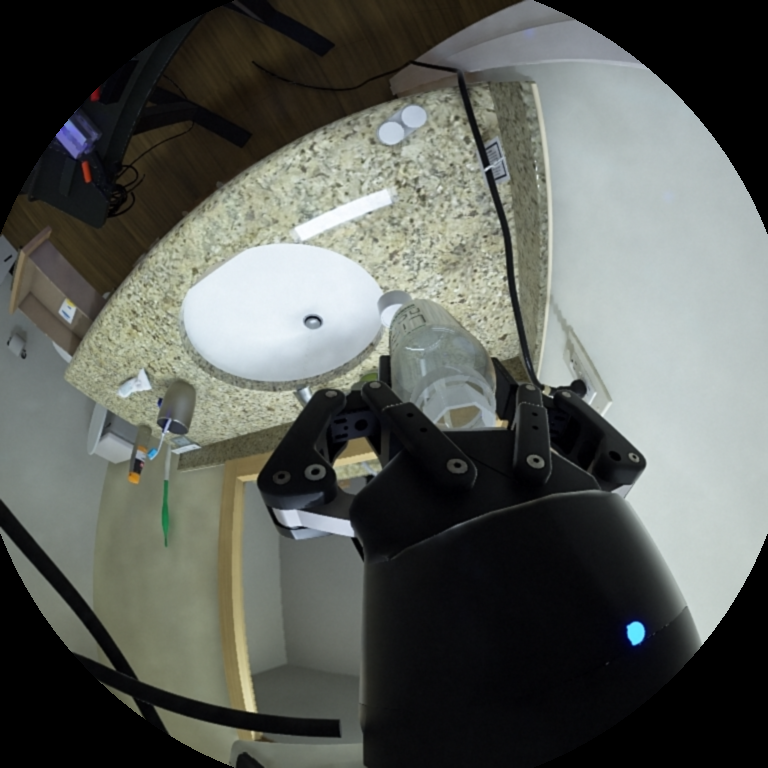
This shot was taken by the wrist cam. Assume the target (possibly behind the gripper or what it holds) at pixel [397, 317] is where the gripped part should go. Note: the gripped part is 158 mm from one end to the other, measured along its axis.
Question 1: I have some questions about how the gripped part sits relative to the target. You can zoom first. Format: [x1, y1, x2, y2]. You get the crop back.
[310, 230, 540, 460]
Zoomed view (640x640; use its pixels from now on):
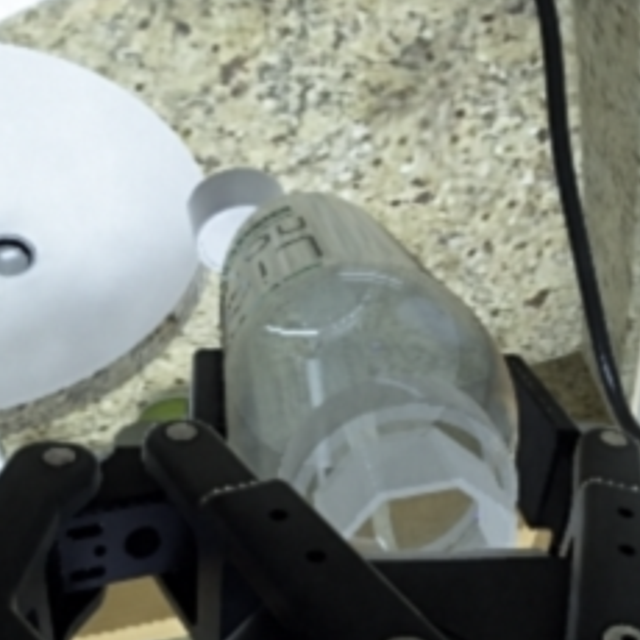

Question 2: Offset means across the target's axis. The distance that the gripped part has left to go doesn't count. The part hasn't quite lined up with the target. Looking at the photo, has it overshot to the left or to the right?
It has overshot to the right.

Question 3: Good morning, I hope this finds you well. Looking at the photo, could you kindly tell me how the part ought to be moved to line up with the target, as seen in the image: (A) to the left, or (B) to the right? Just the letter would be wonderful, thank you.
A

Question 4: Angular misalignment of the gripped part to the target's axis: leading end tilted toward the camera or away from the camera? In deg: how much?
Away, 29 degrees

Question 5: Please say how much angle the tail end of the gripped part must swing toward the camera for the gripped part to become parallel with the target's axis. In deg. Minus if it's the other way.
-29

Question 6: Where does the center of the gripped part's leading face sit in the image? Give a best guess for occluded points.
(307, 272)

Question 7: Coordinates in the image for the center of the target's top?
(243, 242)

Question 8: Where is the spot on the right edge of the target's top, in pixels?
(290, 231)

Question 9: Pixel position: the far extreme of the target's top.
(252, 275)

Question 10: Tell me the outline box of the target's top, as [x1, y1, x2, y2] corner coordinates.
[196, 205, 290, 276]

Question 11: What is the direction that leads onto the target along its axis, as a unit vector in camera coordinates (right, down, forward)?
[-0.10, -0.81, 0.57]

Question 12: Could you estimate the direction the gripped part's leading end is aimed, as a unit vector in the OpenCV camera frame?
[0.01, -0.45, 0.89]

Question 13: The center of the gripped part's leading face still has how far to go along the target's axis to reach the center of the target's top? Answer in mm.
21.5 mm

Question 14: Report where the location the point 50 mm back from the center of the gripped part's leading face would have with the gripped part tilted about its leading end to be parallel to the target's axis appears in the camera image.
(338, 393)

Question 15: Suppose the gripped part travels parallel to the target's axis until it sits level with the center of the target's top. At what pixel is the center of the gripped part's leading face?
(296, 230)
